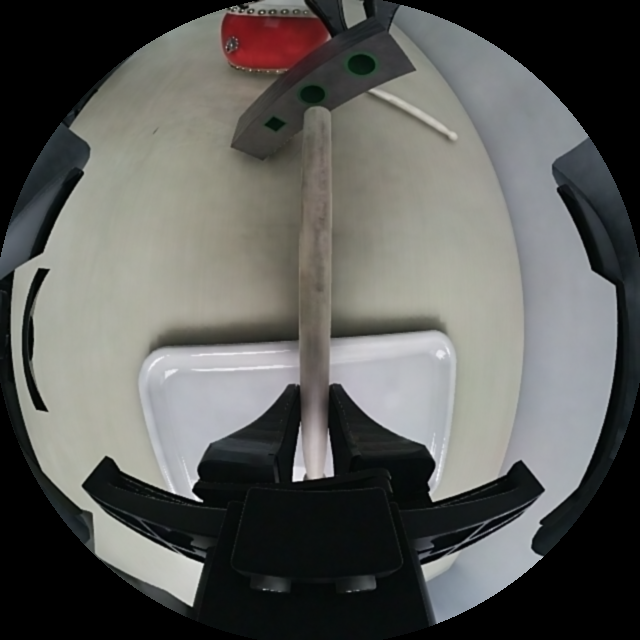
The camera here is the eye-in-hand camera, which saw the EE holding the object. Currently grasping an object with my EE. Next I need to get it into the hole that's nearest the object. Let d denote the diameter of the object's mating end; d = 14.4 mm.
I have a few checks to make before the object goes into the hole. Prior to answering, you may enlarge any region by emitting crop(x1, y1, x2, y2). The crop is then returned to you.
crop(270, 60, 390, 180)
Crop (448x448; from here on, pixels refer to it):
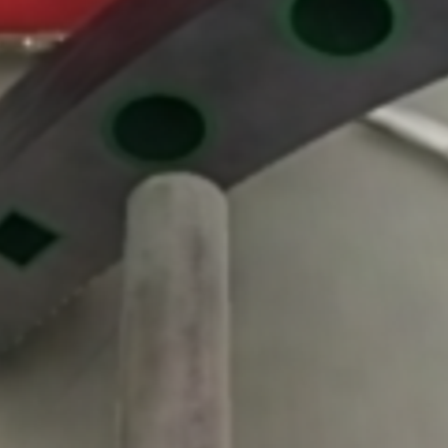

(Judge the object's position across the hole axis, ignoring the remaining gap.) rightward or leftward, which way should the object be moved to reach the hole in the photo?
leftward

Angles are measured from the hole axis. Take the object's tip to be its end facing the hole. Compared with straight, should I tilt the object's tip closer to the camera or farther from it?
Farther from the camera.

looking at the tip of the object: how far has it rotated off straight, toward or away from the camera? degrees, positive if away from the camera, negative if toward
-10°

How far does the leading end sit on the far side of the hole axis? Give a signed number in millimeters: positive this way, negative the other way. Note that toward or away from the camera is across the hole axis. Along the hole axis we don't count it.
-2.6

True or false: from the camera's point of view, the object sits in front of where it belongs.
True

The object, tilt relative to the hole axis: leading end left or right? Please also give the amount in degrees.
0 deg
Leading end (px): [177, 195]
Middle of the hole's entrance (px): [159, 129]
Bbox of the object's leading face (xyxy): [130, 166, 224, 223]
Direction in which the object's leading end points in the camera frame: [0.01, -0.99, -0.15]
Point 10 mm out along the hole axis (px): [158, 157]
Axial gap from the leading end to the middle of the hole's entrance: 25.9 mm
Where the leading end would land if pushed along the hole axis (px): [177, 118]
